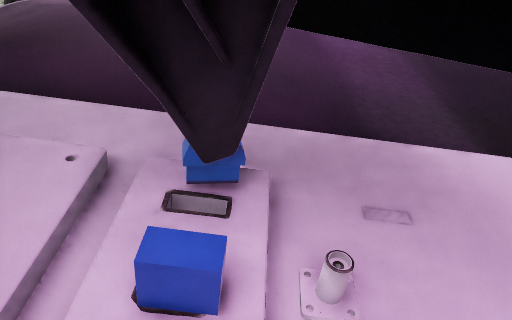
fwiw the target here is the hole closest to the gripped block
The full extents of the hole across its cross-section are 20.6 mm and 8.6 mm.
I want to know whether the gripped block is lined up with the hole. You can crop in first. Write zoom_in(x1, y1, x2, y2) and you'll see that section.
zoom_in(160, 120, 290, 250)
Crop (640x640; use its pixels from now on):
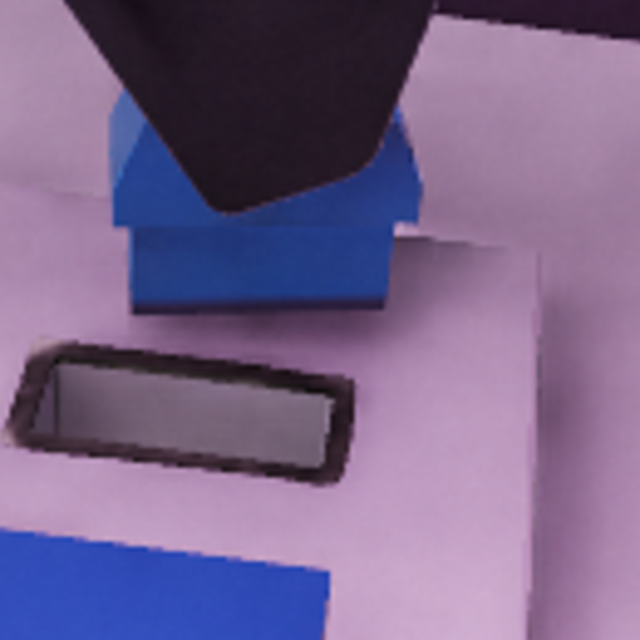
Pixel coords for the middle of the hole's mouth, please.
[185, 409]
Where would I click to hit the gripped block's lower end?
[256, 286]
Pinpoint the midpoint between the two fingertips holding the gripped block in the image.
[313, 142]
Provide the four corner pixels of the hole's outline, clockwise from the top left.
[53, 353], [336, 388], [322, 469], [25, 432]
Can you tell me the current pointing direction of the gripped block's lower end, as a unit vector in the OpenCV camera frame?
[-0.11, 0.83, 0.55]
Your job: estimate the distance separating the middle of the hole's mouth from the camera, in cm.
14.2 cm
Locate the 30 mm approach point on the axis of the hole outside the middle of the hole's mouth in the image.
[202, 47]
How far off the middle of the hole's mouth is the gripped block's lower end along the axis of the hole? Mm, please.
3.8 mm
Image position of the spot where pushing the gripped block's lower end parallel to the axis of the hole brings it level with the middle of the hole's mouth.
[253, 326]
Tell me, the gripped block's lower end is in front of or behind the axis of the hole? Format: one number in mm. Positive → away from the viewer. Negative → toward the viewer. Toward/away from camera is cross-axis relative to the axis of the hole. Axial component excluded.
9.7
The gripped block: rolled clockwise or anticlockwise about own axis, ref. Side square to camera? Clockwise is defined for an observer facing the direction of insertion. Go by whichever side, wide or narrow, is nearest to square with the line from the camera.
anticlockwise
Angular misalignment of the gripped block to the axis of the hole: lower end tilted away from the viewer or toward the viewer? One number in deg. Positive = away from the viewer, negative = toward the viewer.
-1.4
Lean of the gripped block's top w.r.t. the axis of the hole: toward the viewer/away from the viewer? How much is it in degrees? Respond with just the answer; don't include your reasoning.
1.4° away
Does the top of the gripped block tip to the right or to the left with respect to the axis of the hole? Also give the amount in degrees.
0.3° left
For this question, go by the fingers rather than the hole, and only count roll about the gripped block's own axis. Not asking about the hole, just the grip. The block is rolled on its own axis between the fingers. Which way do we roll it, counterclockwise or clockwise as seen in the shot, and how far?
Clockwise, 15.0°
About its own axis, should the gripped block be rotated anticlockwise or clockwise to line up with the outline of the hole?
clockwise
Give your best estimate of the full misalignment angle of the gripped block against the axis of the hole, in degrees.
1.4
